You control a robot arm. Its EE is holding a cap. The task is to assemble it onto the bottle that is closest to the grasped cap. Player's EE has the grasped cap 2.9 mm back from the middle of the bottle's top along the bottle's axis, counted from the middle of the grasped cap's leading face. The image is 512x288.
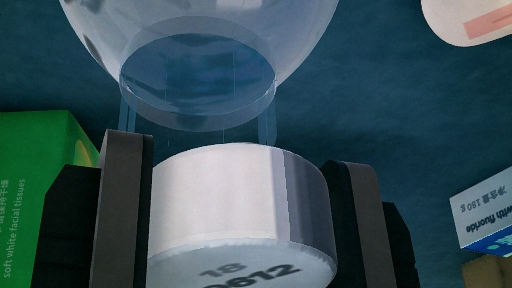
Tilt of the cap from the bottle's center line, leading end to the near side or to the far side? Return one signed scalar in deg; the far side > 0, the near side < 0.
-0.2
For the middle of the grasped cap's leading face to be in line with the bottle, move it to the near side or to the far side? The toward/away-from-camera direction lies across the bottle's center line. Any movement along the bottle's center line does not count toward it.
Near side
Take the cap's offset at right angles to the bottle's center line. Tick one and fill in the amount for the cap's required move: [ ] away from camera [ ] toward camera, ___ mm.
Toward camera, 7.3 mm
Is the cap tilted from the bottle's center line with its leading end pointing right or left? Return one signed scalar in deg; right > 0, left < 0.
-0.9
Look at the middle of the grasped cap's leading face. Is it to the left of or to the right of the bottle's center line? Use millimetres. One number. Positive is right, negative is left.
5.7
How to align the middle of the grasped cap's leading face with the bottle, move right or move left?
Left
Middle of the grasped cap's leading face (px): [233, 189]
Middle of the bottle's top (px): [197, 150]
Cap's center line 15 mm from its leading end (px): [236, 277]
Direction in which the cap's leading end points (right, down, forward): [-0.05, -0.84, 0.54]
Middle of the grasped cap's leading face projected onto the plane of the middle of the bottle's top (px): [232, 174]
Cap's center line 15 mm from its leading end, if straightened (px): [234, 277]
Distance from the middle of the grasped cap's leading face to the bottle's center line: 9.3 mm
